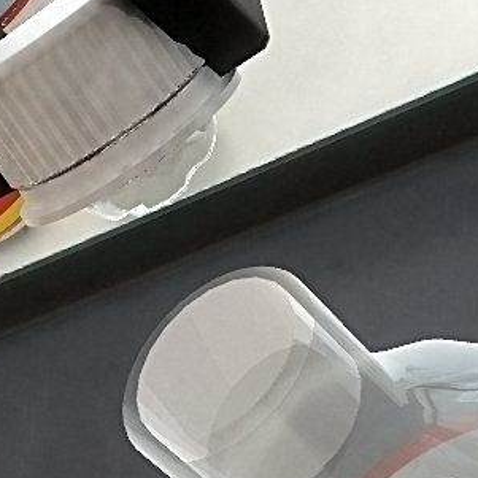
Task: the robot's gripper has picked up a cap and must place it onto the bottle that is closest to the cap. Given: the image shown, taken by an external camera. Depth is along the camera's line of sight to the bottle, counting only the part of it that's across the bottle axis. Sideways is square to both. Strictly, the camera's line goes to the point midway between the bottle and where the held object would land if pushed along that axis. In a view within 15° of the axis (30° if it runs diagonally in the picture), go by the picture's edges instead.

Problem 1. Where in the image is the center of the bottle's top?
(213, 356)
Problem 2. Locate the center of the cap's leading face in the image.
(134, 151)
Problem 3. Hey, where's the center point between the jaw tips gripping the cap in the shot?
(121, 68)
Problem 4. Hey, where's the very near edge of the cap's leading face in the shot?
(163, 163)
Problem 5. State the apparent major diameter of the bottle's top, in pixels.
195 px
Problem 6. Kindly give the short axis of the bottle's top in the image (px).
118 px
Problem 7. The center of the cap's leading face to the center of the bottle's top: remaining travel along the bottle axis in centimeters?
2.5 cm
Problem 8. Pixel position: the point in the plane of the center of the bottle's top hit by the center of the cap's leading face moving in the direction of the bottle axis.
(266, 287)
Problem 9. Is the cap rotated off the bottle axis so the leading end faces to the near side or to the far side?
near side
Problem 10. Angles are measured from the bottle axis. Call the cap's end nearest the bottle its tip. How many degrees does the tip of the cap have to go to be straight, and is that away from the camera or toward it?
19°, away from the camera
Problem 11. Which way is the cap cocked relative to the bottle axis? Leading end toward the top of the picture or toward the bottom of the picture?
down
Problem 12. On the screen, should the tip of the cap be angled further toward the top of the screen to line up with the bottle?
Yes
